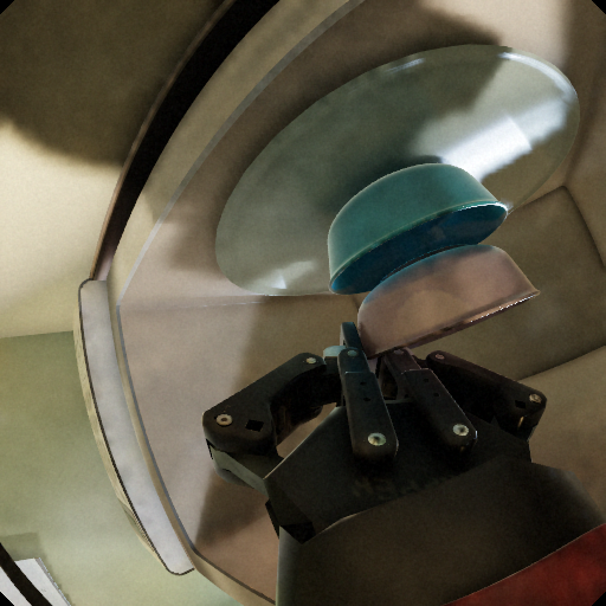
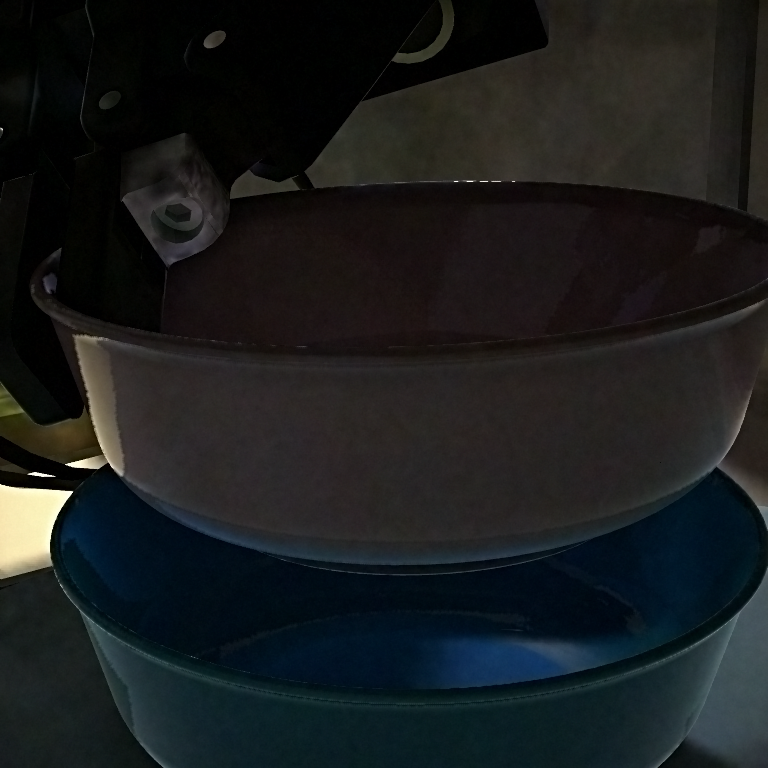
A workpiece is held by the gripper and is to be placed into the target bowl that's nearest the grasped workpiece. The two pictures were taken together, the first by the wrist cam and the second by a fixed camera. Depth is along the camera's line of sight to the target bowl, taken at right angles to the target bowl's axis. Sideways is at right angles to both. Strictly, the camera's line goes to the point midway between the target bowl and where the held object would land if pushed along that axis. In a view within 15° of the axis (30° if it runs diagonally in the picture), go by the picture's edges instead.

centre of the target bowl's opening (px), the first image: (421, 256)
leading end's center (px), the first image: (426, 269)
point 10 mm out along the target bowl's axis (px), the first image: (428, 271)
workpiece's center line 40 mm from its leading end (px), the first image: (450, 332)
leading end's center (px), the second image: (423, 500)
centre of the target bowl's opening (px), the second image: (408, 519)
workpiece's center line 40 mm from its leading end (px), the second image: (413, 253)
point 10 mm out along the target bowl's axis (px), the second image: (408, 463)
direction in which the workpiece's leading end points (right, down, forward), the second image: [0.04, 0.96, 0.28]
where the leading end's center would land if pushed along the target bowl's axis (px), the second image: (422, 541)
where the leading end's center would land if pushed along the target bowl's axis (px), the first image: (421, 259)
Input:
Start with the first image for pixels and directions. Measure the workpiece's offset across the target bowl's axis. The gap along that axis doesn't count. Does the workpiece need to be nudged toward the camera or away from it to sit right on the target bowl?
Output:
Toward it
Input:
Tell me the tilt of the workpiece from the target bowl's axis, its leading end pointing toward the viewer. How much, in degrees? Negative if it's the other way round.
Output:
-5
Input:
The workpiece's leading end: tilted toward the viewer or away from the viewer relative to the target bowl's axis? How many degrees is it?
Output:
away, 5°
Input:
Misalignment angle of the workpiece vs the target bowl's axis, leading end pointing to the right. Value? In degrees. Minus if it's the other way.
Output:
1
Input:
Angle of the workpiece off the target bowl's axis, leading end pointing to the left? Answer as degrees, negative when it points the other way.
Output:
-1
